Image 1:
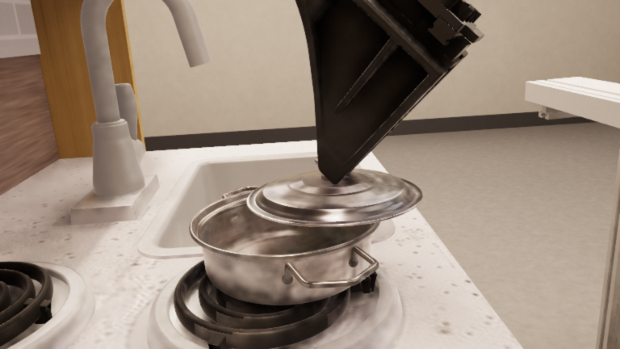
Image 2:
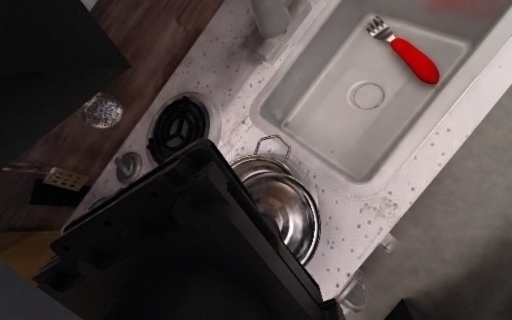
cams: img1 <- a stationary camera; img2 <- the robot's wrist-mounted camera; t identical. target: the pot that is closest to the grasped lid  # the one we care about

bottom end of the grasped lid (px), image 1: [333, 195]
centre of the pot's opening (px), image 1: [285, 214]
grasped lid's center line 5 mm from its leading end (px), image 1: [333, 186]
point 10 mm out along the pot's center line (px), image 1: [284, 196]
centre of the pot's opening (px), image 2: [251, 204]
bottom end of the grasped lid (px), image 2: [267, 222]
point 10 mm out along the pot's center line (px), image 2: [246, 203]
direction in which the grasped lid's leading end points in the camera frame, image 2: [0.39, 0.25, 0.88]
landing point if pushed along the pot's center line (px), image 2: [270, 222]
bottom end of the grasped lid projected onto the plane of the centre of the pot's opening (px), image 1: [334, 210]
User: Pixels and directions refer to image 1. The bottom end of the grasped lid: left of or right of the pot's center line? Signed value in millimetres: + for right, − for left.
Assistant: 25.8
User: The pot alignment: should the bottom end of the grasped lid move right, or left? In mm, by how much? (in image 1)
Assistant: left, 25.8 mm
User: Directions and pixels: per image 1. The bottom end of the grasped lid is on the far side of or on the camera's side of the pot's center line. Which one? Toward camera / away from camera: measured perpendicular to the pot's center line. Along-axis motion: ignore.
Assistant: far side
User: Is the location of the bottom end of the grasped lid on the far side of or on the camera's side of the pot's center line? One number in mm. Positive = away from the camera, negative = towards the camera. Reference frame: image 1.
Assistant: 1.6
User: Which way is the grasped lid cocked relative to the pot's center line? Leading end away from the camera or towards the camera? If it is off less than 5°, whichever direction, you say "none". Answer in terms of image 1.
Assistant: none
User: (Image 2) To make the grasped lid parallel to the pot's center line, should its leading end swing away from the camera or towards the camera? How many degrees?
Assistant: towards, 1°
